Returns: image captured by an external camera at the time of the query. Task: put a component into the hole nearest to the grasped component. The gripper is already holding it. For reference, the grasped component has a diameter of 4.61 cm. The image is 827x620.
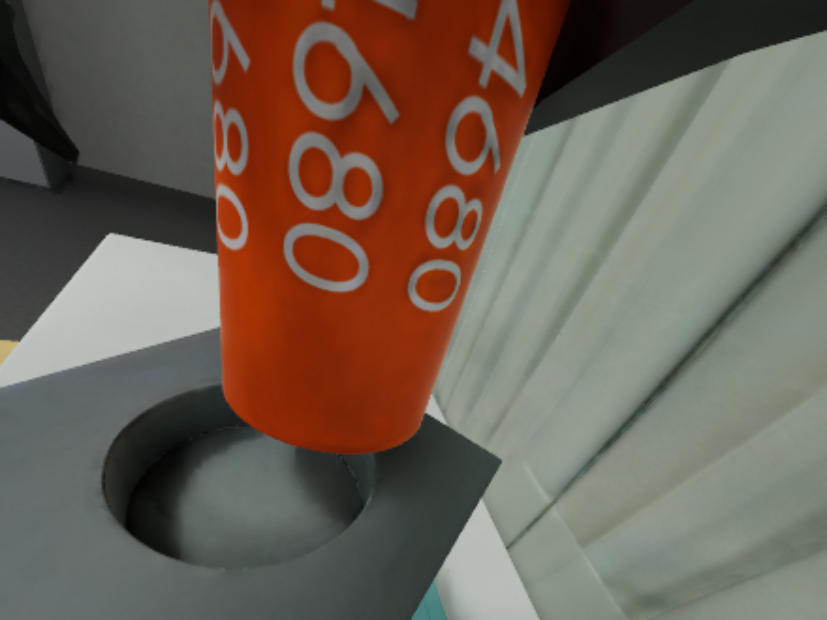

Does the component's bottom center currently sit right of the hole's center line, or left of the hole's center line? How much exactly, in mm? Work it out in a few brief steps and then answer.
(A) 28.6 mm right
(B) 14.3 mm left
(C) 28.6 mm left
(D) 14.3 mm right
Bottom at [330, 395], hole at [258, 455]
Gap along the axis ≈ 7.2 mm
Pushed straight in, it lands at [326, 417]
Its miss has a component of 63.9 px right
Scale that way ≈ 4.48 px/mm
Offset = 63.9 / 4.48 = 14.3 mm
Answer: D

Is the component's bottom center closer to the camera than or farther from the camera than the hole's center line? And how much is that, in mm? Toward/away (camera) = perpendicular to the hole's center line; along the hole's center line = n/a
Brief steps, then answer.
Bottom at [330, 395], hole at [258, 455]
Gap along the axis ≈ 7.2 mm
Pushed straight in, it lands at [326, 417]
Its miss has a component of 44.9 px farther from the camera
Scale that way ≈ 2.96 px/mm
Offset = 44.9 / 2.96 = 15.2 mm
Answer: Farther, 15.2 mm

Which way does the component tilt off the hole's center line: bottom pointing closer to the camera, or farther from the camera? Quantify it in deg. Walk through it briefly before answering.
If it were straight, the component would be seen about 53° from end-on
It's seen about 61° from end-on
Its tail end leans 61 - 53 = 8° farther from the camera, so its bottom points closer to the camera
Answer: Closer, 8°

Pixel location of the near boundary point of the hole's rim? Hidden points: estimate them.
[236, 569]

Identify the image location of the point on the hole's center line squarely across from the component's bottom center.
[258, 431]

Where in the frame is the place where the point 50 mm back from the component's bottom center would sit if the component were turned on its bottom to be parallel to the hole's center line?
[377, 129]
